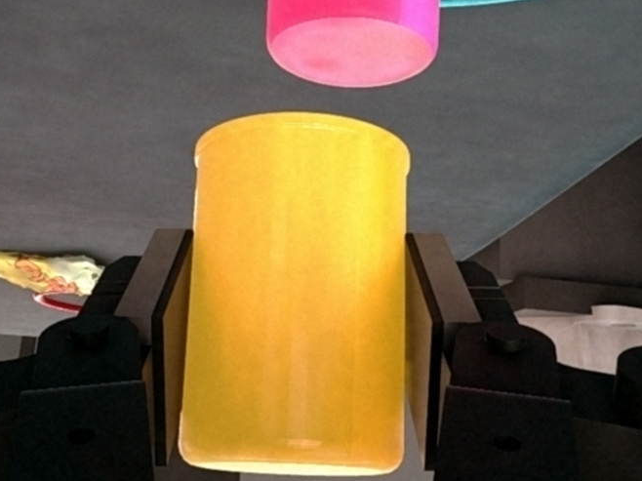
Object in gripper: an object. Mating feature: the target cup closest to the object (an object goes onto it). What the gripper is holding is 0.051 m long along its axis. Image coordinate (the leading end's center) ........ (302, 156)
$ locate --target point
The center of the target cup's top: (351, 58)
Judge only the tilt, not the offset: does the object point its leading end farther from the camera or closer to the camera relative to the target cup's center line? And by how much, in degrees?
Farther, 4 degrees
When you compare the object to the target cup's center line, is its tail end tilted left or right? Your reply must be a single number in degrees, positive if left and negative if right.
-1
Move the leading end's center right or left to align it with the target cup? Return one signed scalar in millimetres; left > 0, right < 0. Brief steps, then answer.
Leading end at (302, 156), target cup at (351, 58)
Gap along the axis ≈ 13.2 mm
Pushed straight on, it lands at (306, 86)
Its miss has a component of 43.1 px left
Scale that way ≈ 5.79 px/mm
Offset = 43.1 / 5.79 = 7.4 mm
So: -7.4
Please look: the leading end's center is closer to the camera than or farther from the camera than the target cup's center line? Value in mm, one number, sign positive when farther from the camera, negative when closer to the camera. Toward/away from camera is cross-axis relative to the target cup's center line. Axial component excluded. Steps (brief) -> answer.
Leading end at (302, 156), target cup at (351, 58)
Gap along the axis ≈ 13.2 mm
Pushed straight on, it lands at (306, 86)
Its miss has a component of 30.8 px farther from the camera
Scale that way ≈ 2.32 px/mm
Offset = 30.8 / 2.32 = 13.3 mm
So: +13.3
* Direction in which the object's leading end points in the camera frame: [0.04, -0.92, 0.40]
